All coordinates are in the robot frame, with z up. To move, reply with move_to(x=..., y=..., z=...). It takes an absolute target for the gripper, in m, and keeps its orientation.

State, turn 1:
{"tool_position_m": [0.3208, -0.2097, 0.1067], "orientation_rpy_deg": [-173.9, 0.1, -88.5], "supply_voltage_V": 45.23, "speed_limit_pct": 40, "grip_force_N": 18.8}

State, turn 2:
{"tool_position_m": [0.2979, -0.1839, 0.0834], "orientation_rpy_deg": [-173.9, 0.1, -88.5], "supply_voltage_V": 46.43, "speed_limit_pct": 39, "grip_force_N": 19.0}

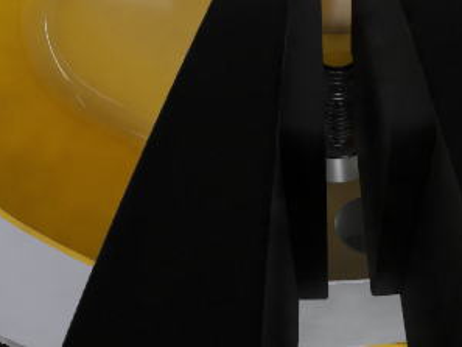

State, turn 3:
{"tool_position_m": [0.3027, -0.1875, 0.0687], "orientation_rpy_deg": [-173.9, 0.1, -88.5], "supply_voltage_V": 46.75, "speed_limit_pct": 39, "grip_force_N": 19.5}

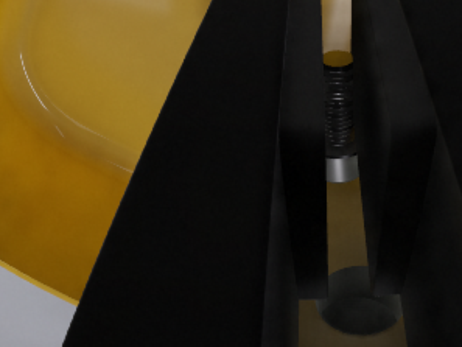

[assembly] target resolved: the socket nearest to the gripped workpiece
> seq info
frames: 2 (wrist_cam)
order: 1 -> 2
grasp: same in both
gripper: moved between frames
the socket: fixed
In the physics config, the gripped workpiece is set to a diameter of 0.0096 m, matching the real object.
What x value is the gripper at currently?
0.3027 m
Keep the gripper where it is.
move_to(x=0.3027, y=-0.1875, z=0.0687)
